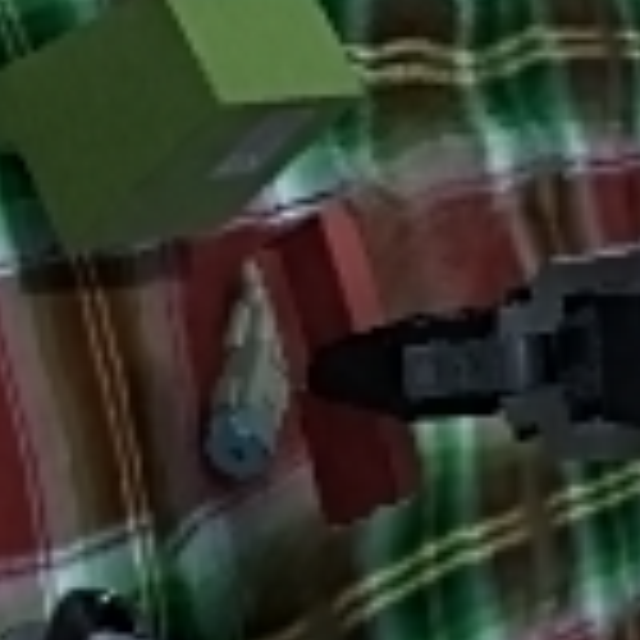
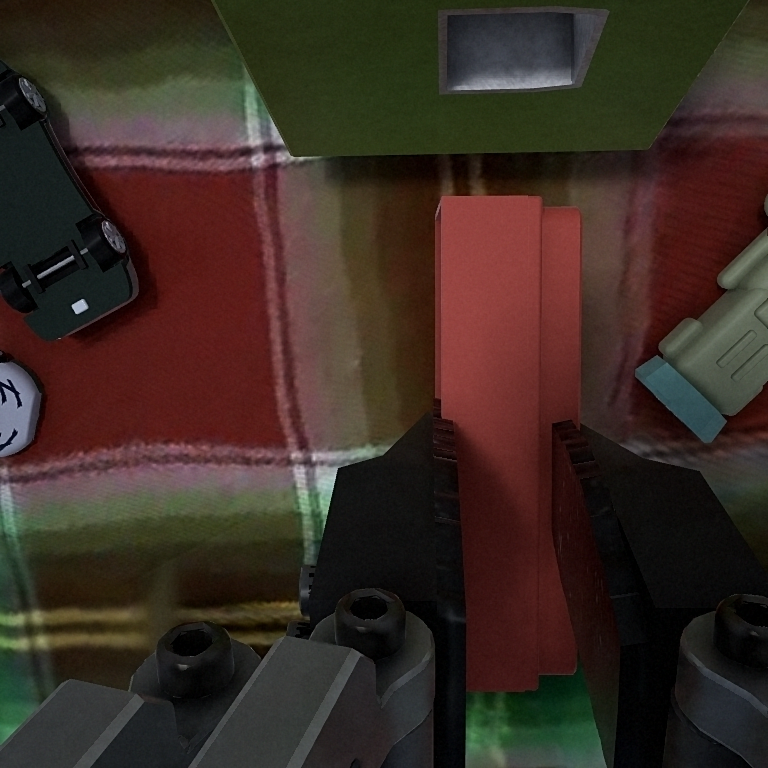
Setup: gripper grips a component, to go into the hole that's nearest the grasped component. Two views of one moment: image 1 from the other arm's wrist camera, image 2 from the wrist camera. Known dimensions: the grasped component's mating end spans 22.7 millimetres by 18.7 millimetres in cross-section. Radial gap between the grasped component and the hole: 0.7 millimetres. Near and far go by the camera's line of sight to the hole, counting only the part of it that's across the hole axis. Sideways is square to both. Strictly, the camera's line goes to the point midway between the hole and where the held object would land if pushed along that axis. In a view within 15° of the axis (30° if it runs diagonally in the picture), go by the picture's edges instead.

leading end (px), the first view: (303, 226)
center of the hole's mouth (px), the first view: (262, 143)
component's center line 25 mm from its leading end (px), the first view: (334, 331)
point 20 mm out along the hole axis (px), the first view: (298, 217)
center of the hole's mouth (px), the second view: (515, 54)
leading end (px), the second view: (503, 206)
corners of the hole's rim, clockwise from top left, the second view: (447, 15), (600, 10), (573, 87), (446, 90)
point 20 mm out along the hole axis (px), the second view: (517, 187)
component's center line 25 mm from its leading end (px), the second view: (502, 380)
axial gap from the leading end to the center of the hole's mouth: 23.2 mm
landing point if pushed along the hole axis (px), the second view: (501, 50)
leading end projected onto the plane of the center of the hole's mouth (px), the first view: (262, 140)
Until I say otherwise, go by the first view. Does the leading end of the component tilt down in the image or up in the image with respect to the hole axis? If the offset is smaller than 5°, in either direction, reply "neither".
up
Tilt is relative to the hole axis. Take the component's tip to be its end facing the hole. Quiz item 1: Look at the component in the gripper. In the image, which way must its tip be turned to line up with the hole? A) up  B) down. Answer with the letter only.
B
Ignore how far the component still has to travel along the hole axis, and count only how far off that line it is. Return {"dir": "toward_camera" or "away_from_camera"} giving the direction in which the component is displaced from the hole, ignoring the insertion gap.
{"dir": "toward_camera"}
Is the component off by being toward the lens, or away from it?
Toward the lens, 2.6 mm.
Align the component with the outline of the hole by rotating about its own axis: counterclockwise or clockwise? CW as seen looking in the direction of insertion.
counterclockwise
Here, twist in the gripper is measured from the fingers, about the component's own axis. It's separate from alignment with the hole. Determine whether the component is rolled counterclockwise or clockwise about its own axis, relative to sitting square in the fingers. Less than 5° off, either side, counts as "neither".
neither
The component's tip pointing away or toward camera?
toward
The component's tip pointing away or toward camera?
toward
